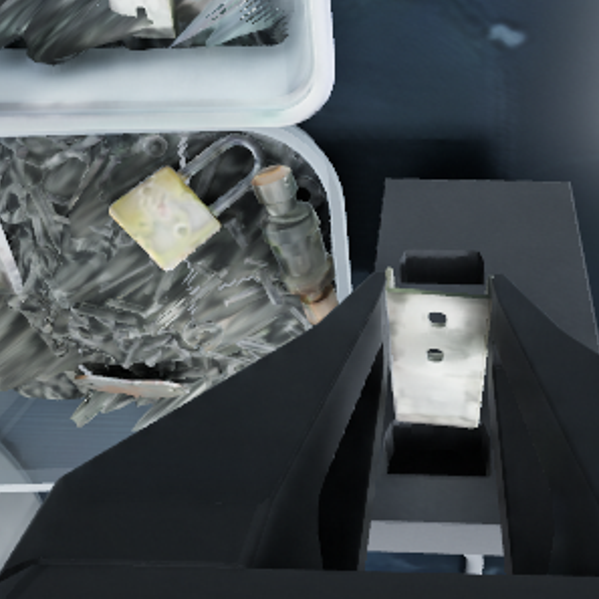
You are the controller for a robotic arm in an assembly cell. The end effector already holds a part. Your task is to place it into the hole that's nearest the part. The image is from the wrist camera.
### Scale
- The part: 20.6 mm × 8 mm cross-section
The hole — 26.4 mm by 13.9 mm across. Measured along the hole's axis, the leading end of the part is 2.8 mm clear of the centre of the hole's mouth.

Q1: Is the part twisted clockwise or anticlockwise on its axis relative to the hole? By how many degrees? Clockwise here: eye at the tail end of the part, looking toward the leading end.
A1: 4 degrees clockwise
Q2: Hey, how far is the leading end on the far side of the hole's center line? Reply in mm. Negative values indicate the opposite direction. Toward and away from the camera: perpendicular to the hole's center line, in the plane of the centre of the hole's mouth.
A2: 8.3
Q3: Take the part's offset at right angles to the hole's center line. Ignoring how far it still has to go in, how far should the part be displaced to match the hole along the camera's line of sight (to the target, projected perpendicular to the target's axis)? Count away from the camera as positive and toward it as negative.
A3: -8.3 mm
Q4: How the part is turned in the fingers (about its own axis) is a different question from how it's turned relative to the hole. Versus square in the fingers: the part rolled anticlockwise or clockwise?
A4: Clockwise
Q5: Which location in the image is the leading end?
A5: [437, 410]
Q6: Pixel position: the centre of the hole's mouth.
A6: [436, 447]
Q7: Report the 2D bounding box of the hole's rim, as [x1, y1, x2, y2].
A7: [381, 419, 491, 477]
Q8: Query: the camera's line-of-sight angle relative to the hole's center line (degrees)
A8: 24
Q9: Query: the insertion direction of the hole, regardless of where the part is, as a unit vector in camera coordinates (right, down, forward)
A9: [0.01, 0.70, 0.71]
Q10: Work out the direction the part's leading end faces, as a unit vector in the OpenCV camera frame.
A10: [0.00, 0.68, 0.73]
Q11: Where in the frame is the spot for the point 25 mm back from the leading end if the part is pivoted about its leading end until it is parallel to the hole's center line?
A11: [438, 357]
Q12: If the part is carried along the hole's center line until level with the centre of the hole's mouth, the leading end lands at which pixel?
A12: [437, 415]
